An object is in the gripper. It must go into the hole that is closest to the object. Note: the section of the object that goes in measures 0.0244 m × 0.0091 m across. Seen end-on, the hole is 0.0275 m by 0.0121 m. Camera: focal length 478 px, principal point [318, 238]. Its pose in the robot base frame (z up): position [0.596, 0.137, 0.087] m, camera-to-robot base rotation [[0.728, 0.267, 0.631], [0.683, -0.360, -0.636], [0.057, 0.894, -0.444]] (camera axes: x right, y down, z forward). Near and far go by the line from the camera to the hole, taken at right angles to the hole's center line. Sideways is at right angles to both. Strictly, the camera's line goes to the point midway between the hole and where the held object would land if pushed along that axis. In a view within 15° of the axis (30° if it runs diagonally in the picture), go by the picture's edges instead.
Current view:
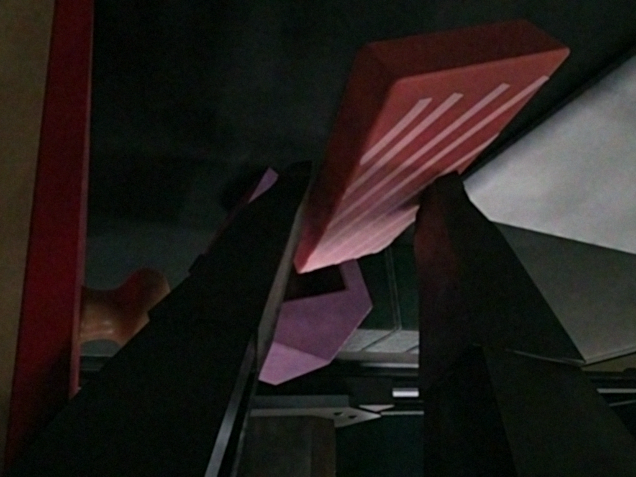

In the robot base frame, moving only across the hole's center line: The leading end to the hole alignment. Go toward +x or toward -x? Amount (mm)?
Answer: 1.7 mm -x

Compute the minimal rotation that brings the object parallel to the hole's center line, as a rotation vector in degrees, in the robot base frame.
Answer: [-8, -2, -22]

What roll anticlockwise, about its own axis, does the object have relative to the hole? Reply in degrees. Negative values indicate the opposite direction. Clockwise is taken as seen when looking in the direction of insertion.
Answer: 1

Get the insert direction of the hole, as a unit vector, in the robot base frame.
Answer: [0.21, -0.98, 0.00]

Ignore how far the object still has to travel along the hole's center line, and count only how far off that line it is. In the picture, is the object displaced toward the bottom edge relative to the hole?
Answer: No

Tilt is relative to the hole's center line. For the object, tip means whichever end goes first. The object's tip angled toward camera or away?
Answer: away

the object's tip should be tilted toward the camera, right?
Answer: yes

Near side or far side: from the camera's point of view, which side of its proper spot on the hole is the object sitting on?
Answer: Far side

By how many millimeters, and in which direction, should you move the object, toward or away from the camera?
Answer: 3.3 mm toward the camera

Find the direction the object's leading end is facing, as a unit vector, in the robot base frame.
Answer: [0.55, -0.82, -0.14]

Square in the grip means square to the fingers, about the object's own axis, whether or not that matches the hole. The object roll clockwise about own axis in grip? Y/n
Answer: no

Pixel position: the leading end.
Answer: [335, 247]

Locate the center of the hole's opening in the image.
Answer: [303, 276]

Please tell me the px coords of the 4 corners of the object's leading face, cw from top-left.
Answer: [287, 244], [370, 222], [381, 251], [297, 275]

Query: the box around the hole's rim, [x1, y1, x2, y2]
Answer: [255, 252, 346, 304]

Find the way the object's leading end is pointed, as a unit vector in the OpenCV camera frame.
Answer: [-0.17, 0.32, 0.93]

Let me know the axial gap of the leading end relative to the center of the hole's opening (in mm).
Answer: 14.7

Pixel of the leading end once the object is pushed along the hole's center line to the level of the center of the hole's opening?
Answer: [307, 267]

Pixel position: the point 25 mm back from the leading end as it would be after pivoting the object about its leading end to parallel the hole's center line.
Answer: [394, 205]

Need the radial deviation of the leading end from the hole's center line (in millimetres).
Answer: 3.6
